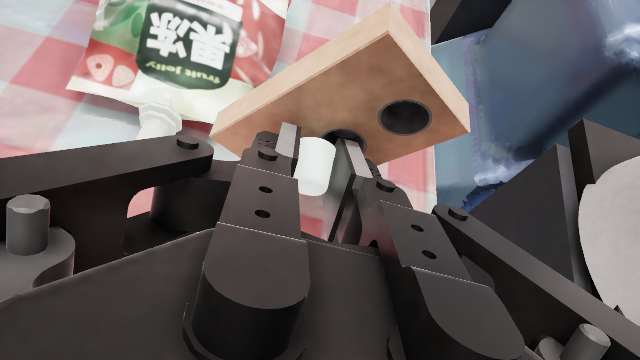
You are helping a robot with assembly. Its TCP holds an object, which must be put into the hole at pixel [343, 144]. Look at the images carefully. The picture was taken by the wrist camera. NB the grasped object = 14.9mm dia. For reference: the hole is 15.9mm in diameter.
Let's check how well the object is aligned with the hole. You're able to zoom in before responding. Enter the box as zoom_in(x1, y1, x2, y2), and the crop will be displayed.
zoom_in(250, 90, 400, 240)
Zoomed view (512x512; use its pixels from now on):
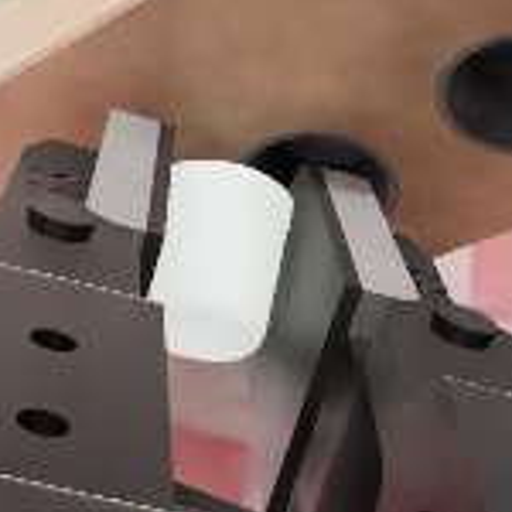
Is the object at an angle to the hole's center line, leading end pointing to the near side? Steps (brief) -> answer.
If it were straight, the object would be seen about 53° from end-on
It's seen about 61° from end-on
Its tail end leans 61 - 53 = 8° to the far side, so its leading end points to the near side
So: yes
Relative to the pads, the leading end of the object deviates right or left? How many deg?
0 degrees
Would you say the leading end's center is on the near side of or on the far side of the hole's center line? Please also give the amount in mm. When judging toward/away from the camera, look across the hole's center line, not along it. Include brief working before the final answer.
Leading end at (224, 197), hole at (317, 186)
Gap along the axis ≈ 6.5 mm
Pushed straight in, it lands at (234, 149)
Its miss has a component of 22.4 px to the near side
Scale that way ≈ 5.83 px/mm
Offset = 22.4 / 5.83 = 3.8 mm
So: near side, 3.8 mm
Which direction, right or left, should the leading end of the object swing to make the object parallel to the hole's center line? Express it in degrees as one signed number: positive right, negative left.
-2
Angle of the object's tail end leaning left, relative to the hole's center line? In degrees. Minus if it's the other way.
2
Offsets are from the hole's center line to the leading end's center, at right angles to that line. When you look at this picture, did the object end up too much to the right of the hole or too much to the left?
left
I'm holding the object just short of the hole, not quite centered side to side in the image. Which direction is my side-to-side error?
Leftward.
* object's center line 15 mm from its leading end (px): (196, 326)
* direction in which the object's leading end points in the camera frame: [0.18, -0.89, 0.42]
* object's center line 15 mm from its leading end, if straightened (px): (202, 316)
